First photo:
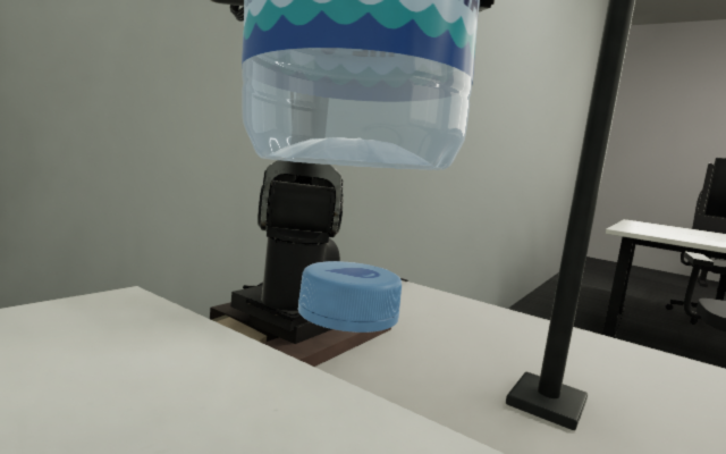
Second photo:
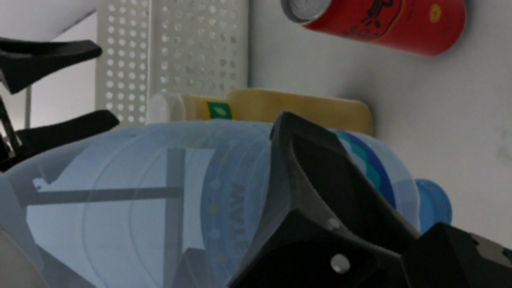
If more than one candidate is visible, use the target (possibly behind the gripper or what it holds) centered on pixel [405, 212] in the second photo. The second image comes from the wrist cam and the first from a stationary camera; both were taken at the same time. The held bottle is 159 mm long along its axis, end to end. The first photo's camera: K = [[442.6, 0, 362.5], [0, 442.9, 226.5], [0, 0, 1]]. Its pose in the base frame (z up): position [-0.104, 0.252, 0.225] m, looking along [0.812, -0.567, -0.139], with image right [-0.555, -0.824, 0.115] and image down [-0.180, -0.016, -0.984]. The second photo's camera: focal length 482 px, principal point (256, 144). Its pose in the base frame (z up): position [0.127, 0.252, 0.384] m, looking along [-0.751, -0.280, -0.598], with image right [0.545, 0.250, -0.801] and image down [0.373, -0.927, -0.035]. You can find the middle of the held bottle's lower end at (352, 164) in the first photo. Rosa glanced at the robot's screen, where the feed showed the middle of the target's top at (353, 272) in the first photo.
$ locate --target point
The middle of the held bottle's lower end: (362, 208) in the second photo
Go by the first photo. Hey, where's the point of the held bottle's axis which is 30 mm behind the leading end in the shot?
(359, 59)

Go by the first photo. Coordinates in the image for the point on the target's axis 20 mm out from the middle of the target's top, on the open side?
(360, 208)

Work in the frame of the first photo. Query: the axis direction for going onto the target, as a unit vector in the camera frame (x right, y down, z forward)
[-0.12, 0.98, 0.14]

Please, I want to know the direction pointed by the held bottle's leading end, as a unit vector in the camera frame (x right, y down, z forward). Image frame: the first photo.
[-0.07, 0.99, 0.11]

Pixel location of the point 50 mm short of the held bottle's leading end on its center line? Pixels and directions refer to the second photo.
(275, 214)

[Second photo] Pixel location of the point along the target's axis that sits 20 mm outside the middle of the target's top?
(378, 214)

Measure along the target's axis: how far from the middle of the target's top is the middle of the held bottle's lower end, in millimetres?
32.8 mm

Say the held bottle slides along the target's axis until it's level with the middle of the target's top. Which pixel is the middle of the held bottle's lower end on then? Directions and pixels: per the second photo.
(409, 205)

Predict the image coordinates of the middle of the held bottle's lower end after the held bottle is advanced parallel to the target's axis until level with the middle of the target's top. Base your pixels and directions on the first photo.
(340, 272)

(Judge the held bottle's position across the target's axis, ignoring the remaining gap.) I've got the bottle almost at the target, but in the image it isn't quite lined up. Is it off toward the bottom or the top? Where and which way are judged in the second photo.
top

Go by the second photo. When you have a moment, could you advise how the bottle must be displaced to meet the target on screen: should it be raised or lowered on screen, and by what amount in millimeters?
Lowered, 3.2 mm

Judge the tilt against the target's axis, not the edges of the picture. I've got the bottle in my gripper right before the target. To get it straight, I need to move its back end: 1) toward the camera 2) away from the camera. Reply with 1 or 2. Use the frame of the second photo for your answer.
2

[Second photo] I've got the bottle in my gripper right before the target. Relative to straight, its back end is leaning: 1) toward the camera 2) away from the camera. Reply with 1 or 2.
1

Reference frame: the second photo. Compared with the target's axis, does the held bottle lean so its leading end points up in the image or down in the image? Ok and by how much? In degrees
0°

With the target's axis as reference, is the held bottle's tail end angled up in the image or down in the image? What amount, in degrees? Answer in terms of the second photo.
0°

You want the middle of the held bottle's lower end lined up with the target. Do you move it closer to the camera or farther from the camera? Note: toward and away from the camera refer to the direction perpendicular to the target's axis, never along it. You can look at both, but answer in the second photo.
farther

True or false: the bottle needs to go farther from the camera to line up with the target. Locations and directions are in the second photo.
True

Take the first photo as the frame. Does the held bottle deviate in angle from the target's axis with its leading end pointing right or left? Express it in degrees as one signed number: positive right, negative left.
3

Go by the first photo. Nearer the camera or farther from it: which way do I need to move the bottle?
Farther from it.

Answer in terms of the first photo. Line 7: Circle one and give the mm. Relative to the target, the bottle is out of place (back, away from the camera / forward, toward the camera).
Forward, toward the camera, 1.8 mm
